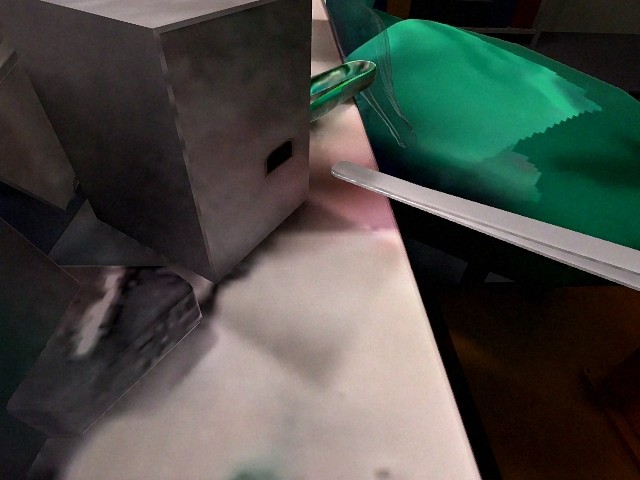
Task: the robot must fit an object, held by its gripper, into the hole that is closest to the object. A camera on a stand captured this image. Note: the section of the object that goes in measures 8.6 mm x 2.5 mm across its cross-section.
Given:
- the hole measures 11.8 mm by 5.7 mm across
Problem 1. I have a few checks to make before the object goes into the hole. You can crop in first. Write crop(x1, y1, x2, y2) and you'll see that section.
crop(200, 20, 450, 270)
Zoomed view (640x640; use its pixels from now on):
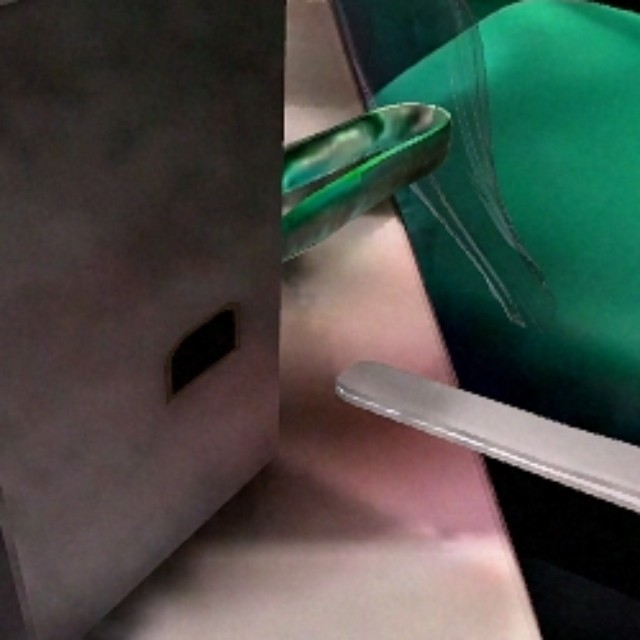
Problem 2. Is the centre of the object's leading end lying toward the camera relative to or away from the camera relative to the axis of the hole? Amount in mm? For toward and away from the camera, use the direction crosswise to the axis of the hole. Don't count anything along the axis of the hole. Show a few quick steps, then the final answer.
Leading end at (348, 375), hole at (204, 348)
Gap along the axis ≈ 12.8 mm
Pushed straight in, it lands at (254, 342)
Its miss has a component of 46.3 px away from the camera
Scale that way ≈ 4.39 px/mm
Offset = 46.3 / 4.39 = 10.5 mm
So: Away, 10.5 mm
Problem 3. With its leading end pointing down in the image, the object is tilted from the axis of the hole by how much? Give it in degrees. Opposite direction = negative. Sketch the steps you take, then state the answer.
Leading end at (348, 375)
20 mm back along its center line: (512, 429)
If it were straight, that would be at (512, 432)
The difference has a component of 3.6 px up in the image
At about 9.6 px/mm, that's 3.6 / 9.6 = 0.4 mm
Its rear end leans asin(0.4 / 20) = 1° that way, so its leading end points down in the image
So: 1
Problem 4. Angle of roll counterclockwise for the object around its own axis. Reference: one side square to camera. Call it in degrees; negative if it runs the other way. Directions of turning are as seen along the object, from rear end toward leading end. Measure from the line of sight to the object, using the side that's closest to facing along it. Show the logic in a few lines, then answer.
Across its leading end, its midline runs from (347, 383) to (349, 367)
Square to the camera, that would run from (345, 383) to (351, 366)
So it's rolled about 29° counterclockwise
So: 29
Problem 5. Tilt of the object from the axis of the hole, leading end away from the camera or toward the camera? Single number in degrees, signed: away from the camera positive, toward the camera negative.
1
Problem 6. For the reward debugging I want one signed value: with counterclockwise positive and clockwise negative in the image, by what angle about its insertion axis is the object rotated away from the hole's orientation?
-6°
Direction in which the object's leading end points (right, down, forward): [-0.85, -0.36, 0.38]
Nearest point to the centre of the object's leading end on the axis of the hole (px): (304, 384)
